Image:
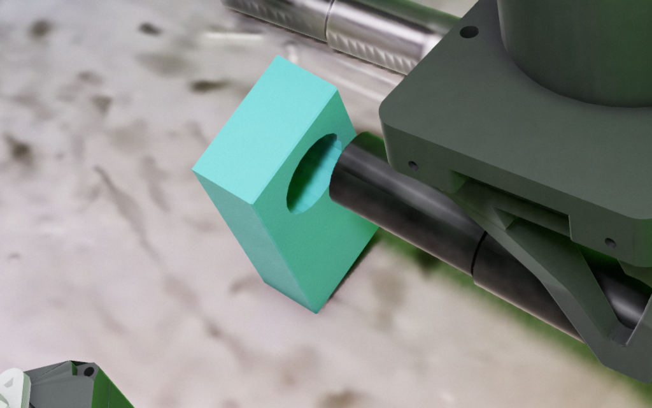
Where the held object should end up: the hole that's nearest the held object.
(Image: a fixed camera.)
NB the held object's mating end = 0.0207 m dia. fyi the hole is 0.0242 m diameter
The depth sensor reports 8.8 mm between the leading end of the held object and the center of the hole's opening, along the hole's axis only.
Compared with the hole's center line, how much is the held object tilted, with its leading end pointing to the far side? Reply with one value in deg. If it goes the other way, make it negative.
0
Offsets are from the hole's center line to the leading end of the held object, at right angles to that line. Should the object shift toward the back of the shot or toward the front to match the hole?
Toward the back
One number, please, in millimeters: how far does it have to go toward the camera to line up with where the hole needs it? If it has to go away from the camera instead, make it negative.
-2.4 mm
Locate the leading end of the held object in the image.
[349, 165]
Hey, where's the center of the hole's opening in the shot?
[314, 174]
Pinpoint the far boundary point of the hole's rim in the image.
[330, 182]
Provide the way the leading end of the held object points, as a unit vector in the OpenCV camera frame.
[-0.81, -0.44, 0.39]
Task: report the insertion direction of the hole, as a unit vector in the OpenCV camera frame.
[-0.80, -0.46, 0.39]
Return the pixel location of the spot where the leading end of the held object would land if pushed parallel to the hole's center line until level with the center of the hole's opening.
[323, 150]
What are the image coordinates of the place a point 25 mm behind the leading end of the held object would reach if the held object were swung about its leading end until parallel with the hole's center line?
[426, 209]
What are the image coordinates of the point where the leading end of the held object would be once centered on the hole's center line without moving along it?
[340, 189]
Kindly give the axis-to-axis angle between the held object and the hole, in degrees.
2
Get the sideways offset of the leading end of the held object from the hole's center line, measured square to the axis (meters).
0.0070
